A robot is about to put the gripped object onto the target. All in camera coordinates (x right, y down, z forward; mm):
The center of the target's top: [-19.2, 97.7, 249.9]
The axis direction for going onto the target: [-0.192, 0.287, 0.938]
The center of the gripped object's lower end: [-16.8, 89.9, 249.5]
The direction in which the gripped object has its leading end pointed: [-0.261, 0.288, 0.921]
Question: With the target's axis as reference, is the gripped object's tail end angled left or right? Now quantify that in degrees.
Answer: 4 deg right
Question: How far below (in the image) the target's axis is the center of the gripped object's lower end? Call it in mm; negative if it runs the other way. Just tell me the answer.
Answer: -7.3
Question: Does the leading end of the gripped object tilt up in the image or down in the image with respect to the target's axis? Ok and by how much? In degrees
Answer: 0 deg
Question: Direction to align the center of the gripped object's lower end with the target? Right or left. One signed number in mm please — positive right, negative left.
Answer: -1.9
